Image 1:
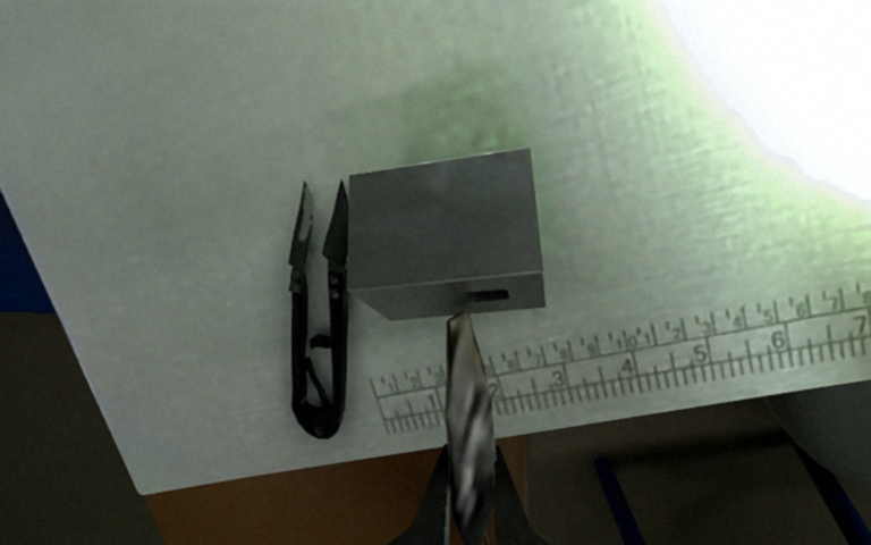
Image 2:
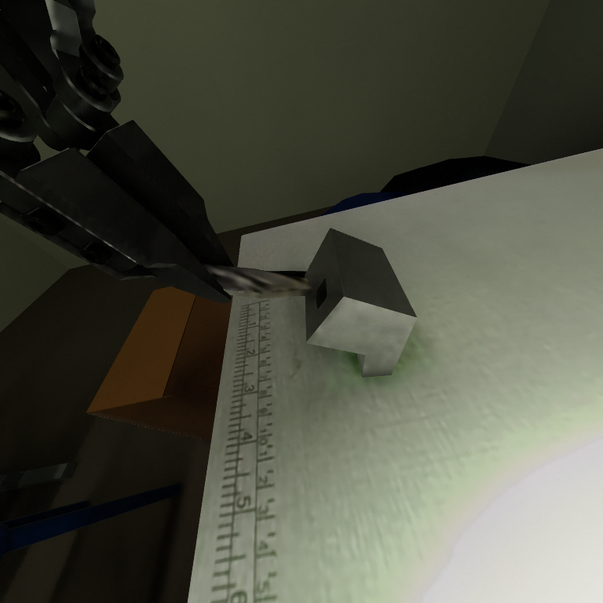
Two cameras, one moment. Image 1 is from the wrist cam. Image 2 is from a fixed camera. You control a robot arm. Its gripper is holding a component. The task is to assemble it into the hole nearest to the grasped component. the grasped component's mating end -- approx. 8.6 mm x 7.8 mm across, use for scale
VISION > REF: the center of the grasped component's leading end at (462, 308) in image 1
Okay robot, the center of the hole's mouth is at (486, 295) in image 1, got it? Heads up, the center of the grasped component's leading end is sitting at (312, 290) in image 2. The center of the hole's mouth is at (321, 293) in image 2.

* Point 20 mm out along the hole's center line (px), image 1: (492, 378)
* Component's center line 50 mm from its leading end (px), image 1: (470, 507)
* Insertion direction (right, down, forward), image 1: [-0.03, -0.95, 0.32]
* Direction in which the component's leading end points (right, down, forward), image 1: [-0.04, -1.00, 0.08]
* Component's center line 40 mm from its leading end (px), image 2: (224, 278)
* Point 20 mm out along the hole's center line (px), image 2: (275, 280)
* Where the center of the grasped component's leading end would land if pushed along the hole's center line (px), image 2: (314, 290)
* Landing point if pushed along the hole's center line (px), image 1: (461, 304)

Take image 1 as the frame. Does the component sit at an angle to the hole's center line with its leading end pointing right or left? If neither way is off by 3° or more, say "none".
none

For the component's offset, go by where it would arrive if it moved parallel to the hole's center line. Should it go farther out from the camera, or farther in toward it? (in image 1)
Farther in toward the camera, 7.1 mm.

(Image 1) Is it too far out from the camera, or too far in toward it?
Too far out from the camera, 7.1 mm.

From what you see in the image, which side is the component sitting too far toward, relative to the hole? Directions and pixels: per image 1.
The left

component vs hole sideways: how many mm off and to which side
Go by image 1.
6.5 mm, left

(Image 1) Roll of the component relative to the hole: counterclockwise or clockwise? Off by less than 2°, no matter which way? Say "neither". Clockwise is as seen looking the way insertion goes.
Clockwise

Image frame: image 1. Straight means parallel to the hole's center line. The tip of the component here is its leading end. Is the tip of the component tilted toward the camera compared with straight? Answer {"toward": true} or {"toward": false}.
{"toward": true}

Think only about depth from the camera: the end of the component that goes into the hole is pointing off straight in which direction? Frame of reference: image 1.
Toward the camera

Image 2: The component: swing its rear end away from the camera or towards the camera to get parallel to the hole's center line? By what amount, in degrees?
Towards, 11°

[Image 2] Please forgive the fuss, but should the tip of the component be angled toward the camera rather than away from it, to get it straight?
No
